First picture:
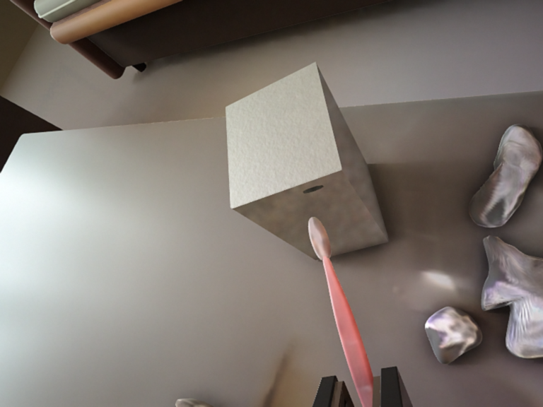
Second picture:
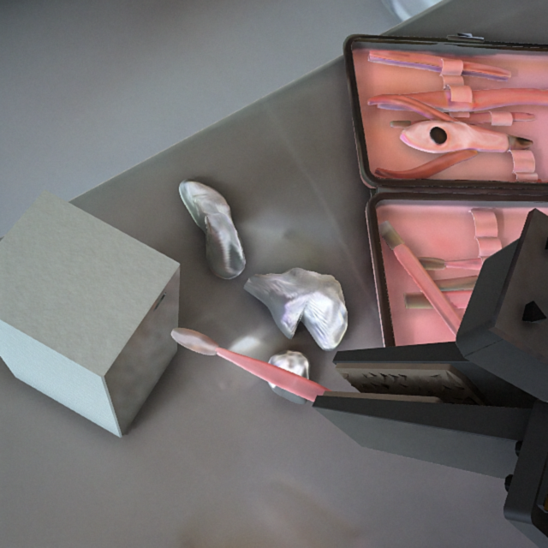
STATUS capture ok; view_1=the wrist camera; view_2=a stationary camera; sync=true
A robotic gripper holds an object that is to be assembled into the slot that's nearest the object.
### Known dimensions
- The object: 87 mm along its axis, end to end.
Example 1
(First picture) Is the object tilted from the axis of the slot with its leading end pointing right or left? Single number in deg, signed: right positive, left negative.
-7
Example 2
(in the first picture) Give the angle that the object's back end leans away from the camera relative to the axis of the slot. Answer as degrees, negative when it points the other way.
-1
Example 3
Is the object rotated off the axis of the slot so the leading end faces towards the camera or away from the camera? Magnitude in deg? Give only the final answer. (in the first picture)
1° away
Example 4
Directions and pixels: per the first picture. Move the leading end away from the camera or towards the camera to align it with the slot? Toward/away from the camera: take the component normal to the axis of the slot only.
Towards
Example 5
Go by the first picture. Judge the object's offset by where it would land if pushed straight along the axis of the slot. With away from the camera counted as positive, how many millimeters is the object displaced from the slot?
8.2 mm
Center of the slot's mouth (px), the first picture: (313, 189)
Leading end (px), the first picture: (312, 218)
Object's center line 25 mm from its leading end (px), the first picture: (333, 283)
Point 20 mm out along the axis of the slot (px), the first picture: (323, 241)
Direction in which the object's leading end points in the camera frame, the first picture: [-0.22, -0.85, 0.49]
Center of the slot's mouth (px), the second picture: (159, 301)
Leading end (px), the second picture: (172, 331)
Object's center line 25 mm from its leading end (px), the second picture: (241, 360)
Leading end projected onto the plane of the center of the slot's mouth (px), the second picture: (152, 320)
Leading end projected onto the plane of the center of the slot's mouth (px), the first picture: (309, 200)
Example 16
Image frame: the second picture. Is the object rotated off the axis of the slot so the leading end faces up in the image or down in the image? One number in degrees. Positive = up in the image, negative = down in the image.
-6
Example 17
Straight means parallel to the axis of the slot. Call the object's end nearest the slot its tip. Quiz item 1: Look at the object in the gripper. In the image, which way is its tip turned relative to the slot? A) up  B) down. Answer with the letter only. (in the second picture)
B
